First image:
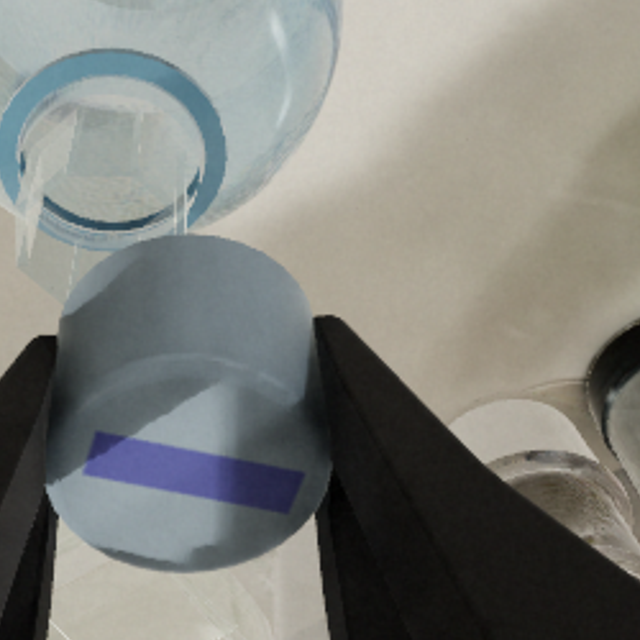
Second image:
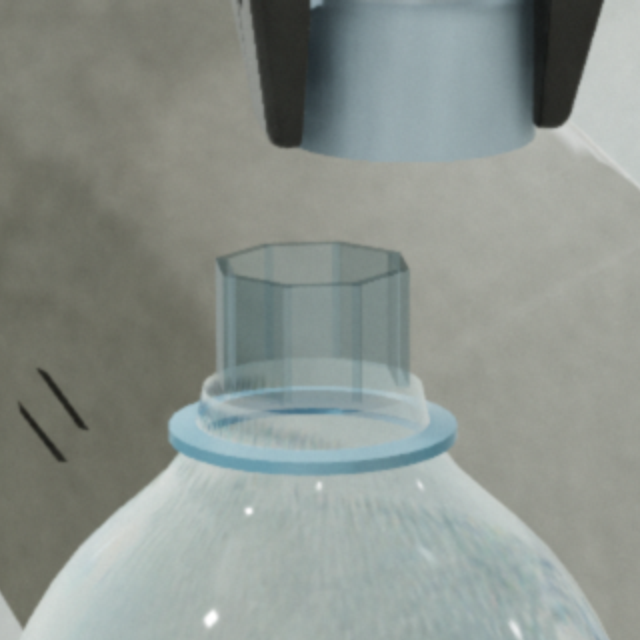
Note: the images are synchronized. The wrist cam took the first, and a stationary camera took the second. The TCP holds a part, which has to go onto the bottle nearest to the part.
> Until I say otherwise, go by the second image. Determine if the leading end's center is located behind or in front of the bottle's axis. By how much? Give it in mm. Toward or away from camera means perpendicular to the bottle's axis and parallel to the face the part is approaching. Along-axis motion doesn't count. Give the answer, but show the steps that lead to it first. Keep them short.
The second image: leading end at [408, 133], bottle at [311, 263]
The first image: leading end at [186, 340], bottle at [101, 239]
Let g be the gap along the axis, d the offset away from the second image's camera, and s the offset to the right in the second image
s ≈ 10.9 mm
In the second image it looks 14.6 mm out along the axis: 0.97 g + 0.24 d = 14.6
In the first image it looks 9.7 mm out along the axis: 0.6 g - 0.8 d + 0.01 s = 9.7
Solving: g = 15.2 mm, d = -0.6 mm
Answer: in front, 0.6 mm
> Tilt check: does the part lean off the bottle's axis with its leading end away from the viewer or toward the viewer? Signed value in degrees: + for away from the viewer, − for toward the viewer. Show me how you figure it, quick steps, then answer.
If it were straight, the part would be seen about 78° from end-on
It's seen about 77° from end-on
Its tail end leans 78 - 77 = 1° toward the viewer, so its leading end points away from the viewer
Answer: 1
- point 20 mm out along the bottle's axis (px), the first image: [85, 359]
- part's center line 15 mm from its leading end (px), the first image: [188, 455]
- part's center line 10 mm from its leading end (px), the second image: [408, 46]
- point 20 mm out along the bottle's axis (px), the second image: [311, 91]
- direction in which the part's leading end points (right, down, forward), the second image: [0.01, 0.96, 0.28]
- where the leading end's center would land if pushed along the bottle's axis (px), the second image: [407, 264]
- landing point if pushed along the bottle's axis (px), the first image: [186, 252]
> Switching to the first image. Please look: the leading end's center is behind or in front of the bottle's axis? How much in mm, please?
behind, 1.4 mm
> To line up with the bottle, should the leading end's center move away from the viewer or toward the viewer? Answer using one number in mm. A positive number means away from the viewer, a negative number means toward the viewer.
-1.4
